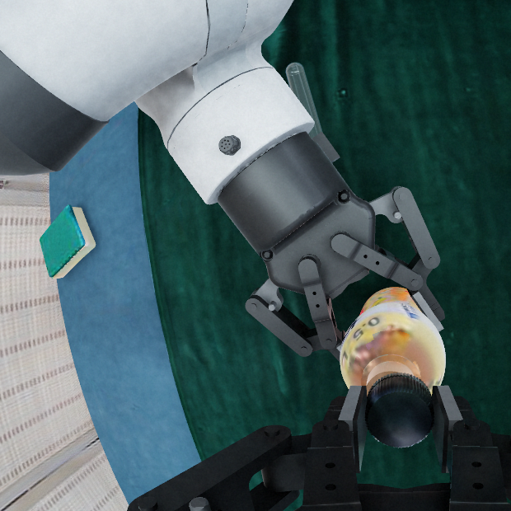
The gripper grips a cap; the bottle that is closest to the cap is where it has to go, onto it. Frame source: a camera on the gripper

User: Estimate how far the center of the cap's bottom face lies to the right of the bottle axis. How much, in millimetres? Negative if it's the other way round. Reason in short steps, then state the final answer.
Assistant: Leading end at (399, 402), bottle at (391, 396)
Gap along the axis ≈ 3.6 mm
Pushed straight on, it lands at (399, 399)
Its miss has a component of 8.3 px to the right
Scale that way ≈ 2.16 px/mm
Offset = 8.3 / 2.16 = 3.8 mm
Answer: 3.8

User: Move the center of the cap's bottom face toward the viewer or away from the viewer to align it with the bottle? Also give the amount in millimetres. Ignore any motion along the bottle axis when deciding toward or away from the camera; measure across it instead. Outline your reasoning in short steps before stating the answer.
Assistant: Leading end at (399, 402), bottle at (391, 396)
Gap along the axis ≈ 3.6 mm
Pushed straight on, it lands at (399, 399)
Its miss has a component of 3.3 px away from the viewer
Scale that way ≈ 1.97 px/mm
Offset = 3.3 / 1.97 = 1.7 mm
Answer: 1.7 mm toward

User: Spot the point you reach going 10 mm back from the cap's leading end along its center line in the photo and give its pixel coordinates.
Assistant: (399, 412)

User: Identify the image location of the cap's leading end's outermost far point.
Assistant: (398, 430)

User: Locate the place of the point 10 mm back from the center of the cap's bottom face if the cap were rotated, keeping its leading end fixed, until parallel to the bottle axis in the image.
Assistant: (399, 412)

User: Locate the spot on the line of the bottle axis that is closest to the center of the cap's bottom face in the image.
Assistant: (390, 399)
